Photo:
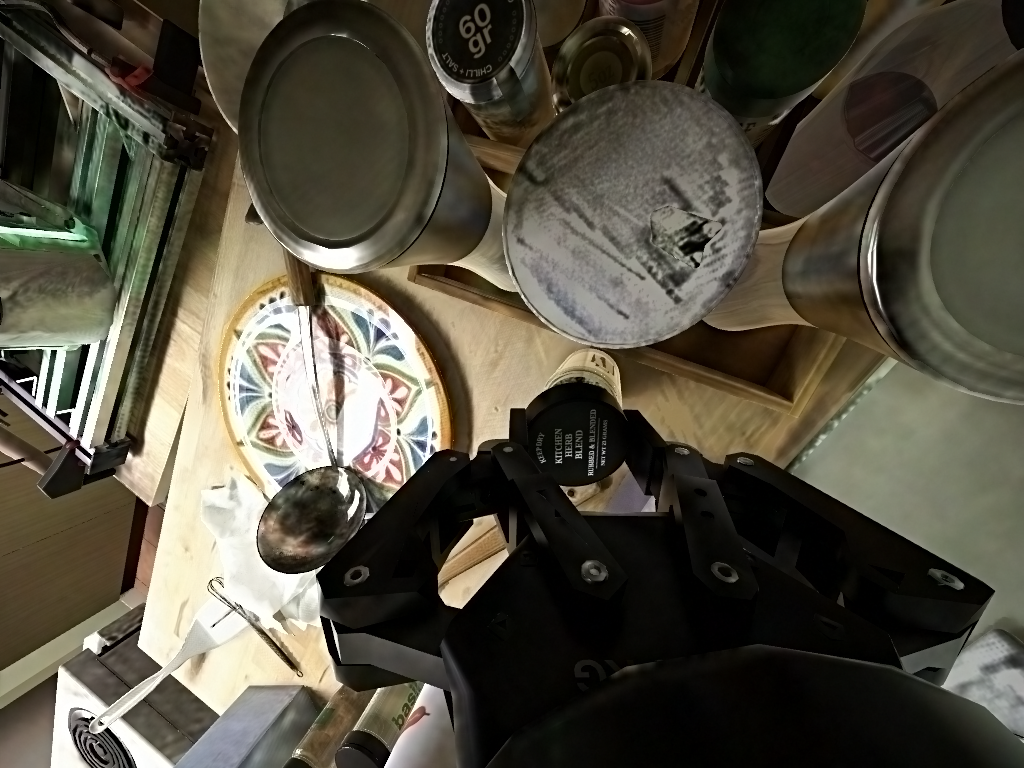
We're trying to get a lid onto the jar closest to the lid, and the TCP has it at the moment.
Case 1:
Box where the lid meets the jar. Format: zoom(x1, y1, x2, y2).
zoom(470, 300, 650, 480)
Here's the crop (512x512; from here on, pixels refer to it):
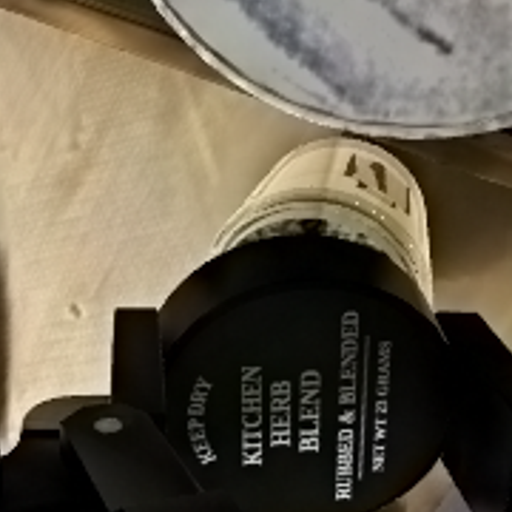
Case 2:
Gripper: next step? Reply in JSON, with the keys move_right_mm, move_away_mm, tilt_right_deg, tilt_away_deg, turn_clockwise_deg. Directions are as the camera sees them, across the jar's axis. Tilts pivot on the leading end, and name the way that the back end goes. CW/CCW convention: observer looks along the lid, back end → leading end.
{"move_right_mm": 0.3, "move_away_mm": 0.1, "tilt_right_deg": -18, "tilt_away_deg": -11, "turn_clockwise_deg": 0}
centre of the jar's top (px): (305, 320)
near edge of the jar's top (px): (341, 212)
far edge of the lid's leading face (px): (245, 474)
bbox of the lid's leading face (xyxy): [143, 232, 437, 478]
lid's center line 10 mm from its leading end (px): (299, 399)
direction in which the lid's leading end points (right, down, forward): [0.00, -0.46, 0.89]
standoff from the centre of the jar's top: 26 mm
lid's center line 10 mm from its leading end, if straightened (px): (283, 384)
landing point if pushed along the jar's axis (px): (304, 319)
